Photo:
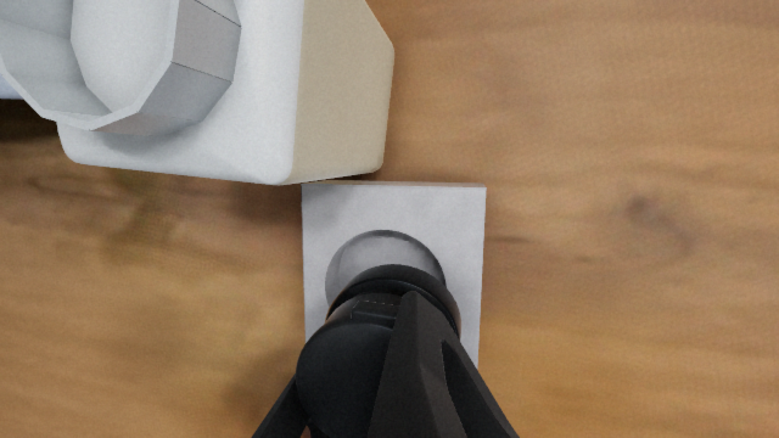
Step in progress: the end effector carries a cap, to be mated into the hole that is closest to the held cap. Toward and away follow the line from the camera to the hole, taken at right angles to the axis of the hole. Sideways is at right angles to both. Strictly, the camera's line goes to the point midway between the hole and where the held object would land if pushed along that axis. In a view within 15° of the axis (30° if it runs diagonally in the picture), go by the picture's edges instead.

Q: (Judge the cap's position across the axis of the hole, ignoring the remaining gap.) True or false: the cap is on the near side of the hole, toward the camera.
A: False
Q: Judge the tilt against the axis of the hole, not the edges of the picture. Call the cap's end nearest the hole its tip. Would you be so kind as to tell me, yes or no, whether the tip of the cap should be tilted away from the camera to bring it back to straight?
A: Yes
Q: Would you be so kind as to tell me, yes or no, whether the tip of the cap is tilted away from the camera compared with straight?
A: No
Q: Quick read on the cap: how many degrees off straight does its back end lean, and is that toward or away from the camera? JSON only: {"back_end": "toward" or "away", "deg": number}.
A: {"back_end": "away", "deg": 5}
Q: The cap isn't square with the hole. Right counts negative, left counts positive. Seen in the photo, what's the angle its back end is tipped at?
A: -4°
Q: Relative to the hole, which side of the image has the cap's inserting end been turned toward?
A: Left
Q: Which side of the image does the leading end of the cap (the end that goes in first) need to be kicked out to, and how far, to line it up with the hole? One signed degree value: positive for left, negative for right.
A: -4°
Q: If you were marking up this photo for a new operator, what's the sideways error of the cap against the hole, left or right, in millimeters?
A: Right, 10 mm
